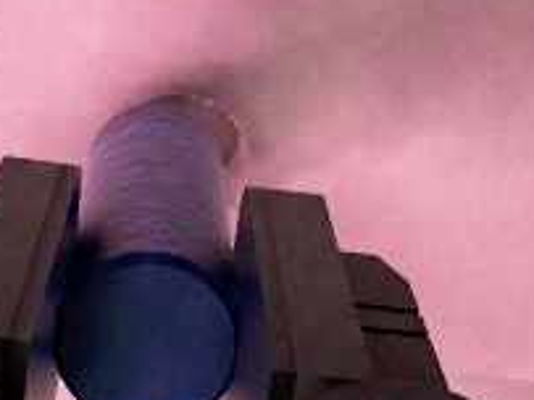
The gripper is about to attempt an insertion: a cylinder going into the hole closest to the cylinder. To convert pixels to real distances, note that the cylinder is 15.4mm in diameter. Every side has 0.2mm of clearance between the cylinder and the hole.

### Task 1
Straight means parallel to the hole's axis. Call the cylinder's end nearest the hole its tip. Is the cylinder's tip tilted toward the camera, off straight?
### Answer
No.
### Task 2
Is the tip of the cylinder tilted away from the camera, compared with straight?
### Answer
Yes
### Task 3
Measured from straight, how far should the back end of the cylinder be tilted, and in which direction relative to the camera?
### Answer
2.1°, away from the camera
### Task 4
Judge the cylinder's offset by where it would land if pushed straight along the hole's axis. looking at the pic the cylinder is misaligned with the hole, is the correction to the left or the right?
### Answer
to the right
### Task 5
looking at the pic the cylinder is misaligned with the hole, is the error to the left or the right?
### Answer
to the left
